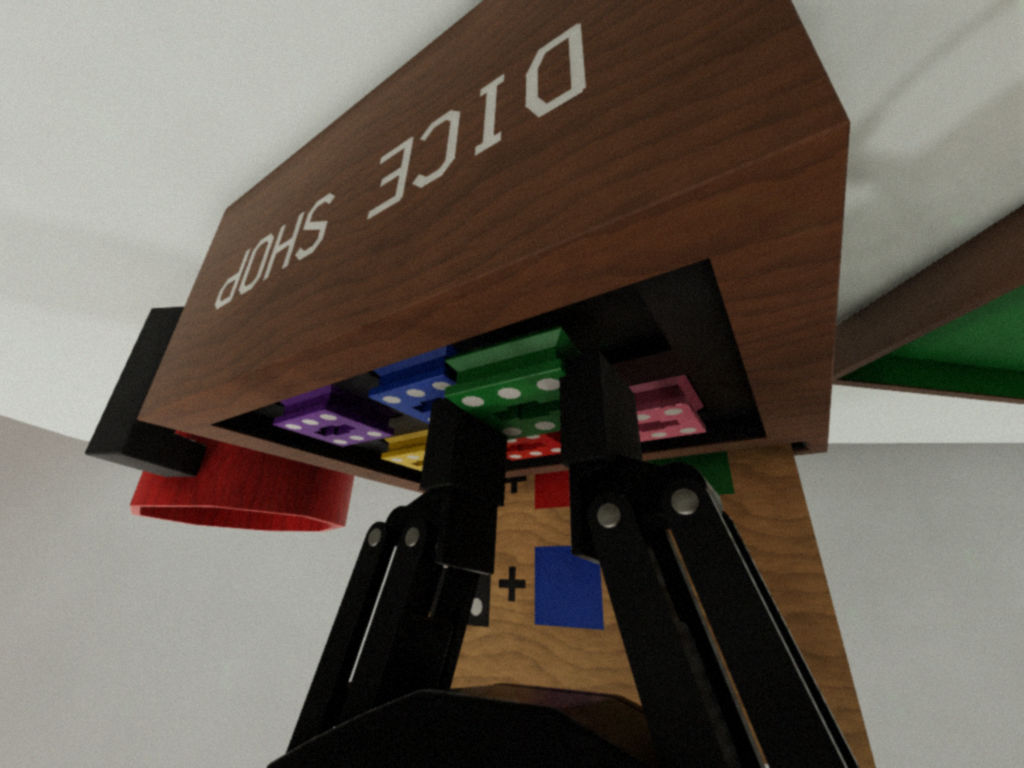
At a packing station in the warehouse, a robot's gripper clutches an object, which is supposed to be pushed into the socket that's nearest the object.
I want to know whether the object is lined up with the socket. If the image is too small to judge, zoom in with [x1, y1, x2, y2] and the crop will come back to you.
[270, 140, 780, 650]
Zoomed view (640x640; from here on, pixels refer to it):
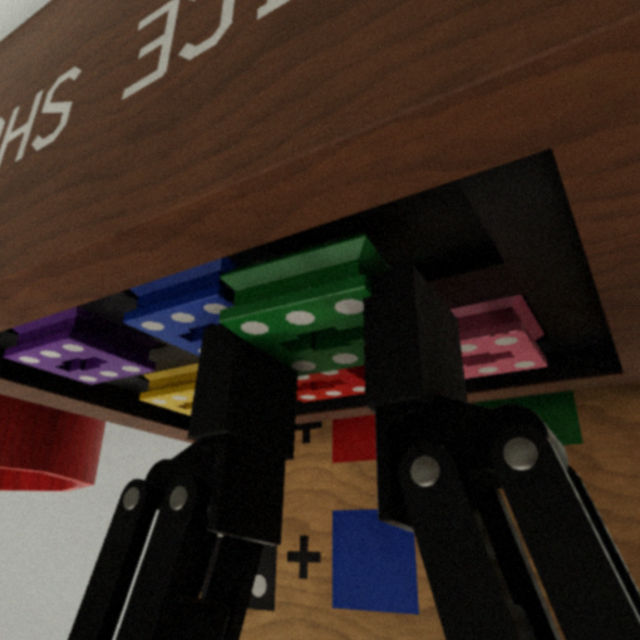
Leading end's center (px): [325, 283]
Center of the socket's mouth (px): [400, 248]
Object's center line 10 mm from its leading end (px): [324, 334]
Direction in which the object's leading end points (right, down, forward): [0.04, -0.87, 0.49]
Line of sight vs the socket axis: 59°

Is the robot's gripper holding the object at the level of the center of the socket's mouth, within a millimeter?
No
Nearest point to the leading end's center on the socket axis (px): [402, 273]
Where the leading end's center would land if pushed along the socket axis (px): [325, 259]

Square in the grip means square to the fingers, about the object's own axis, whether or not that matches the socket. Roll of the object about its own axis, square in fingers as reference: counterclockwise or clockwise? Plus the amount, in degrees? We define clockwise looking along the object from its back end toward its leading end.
Clockwise, 5°

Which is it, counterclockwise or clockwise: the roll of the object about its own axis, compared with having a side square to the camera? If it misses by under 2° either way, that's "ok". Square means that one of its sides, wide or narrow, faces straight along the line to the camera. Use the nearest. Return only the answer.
Counterclockwise

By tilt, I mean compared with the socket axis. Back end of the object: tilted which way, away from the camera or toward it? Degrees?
Toward the camera, 4°

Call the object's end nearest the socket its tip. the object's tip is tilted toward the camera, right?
no

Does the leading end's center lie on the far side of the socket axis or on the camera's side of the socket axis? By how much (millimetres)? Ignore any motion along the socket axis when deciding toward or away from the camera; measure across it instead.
Far side, 2.8 mm

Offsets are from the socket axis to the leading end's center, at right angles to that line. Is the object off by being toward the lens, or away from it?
Away from the lens, 2.8 mm.

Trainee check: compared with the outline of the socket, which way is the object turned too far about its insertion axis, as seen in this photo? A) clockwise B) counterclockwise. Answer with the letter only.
A

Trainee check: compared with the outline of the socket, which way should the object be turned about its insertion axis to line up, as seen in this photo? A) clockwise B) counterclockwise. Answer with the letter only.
B
